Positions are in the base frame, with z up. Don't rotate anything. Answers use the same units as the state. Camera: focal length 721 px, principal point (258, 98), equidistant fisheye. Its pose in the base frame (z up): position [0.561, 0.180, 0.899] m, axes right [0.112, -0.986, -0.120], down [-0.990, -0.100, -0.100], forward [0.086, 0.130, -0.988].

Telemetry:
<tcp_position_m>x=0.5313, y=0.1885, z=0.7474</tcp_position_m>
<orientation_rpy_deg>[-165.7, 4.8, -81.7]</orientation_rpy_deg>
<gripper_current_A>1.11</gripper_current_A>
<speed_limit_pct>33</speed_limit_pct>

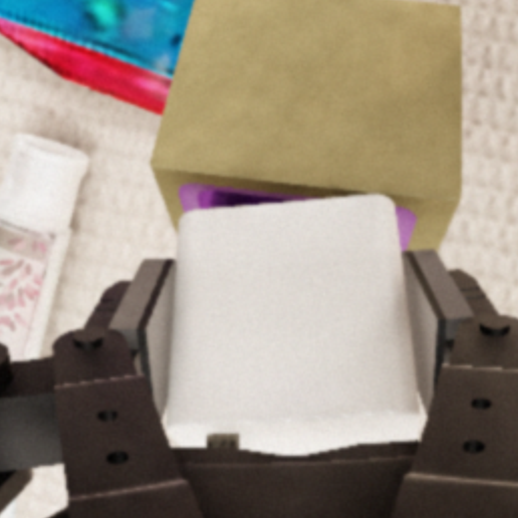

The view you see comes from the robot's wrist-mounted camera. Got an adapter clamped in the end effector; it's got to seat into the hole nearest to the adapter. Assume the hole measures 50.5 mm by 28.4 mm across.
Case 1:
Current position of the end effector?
x=0.5313, y=0.1885, z=0.7474
